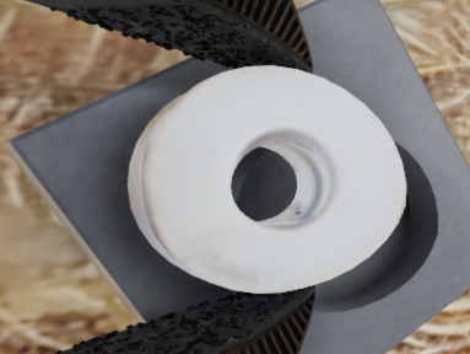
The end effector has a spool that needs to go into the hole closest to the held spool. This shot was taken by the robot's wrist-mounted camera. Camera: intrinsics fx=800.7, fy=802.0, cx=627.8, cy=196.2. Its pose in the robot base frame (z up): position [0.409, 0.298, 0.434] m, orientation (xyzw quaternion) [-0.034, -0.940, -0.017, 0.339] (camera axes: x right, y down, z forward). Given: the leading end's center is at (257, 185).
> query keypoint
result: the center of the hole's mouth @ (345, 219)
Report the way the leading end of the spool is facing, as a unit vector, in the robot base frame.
[-0.07, 0.00, -1.00]

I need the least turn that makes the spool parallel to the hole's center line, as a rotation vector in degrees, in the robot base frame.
[0, -4, 0]

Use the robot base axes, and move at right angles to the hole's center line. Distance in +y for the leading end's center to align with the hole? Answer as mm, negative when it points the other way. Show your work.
Move down in the image ≈ 7.8 mm, along [0.13, 0.99, 0.00]
Move away from the camera ≈ 24.2 mm, along [-0.99, 0.13, 0.00]
y: 7.8 × 0.99 + 24.2 × 0.13 = 10.9 mm
So: 10.9

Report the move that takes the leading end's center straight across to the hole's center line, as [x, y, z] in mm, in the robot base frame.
[-23.0, 10.9, 0.0]

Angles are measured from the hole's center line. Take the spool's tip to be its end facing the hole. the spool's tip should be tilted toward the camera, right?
yes

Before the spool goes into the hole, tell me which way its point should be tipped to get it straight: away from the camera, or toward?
Toward

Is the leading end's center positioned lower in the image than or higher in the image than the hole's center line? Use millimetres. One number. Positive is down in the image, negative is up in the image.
-7.8

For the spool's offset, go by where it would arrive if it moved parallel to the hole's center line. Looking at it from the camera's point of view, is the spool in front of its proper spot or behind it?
front

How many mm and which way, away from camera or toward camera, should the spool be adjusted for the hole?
24.2 mm away from the camera.
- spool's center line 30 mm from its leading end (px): (285, 185)
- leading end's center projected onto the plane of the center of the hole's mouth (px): (251, 185)
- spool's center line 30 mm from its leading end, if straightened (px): (295, 185)
